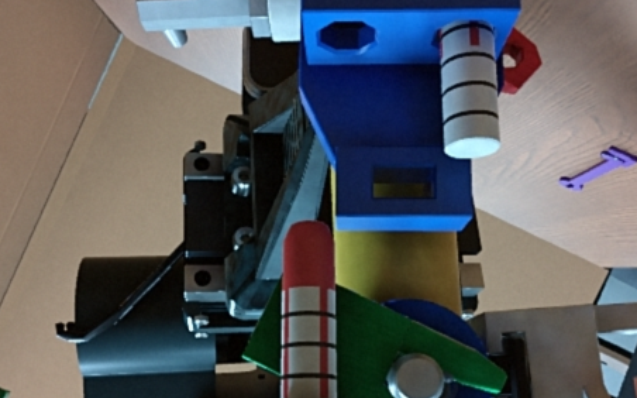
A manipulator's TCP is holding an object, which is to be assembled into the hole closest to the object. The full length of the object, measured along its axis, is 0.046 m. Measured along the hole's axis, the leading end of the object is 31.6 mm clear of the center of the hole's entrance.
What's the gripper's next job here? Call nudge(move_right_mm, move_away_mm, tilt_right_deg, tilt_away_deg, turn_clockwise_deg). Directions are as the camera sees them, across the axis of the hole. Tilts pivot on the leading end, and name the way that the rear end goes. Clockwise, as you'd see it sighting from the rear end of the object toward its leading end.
nudge(6.9, -6.3, 0, 6, 0)
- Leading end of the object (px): (309, 226)
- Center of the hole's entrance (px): (347, 38)
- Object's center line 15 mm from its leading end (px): (308, 310)
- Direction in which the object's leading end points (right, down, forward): [0.00, -0.97, 0.25]
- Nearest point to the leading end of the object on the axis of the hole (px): (349, 216)
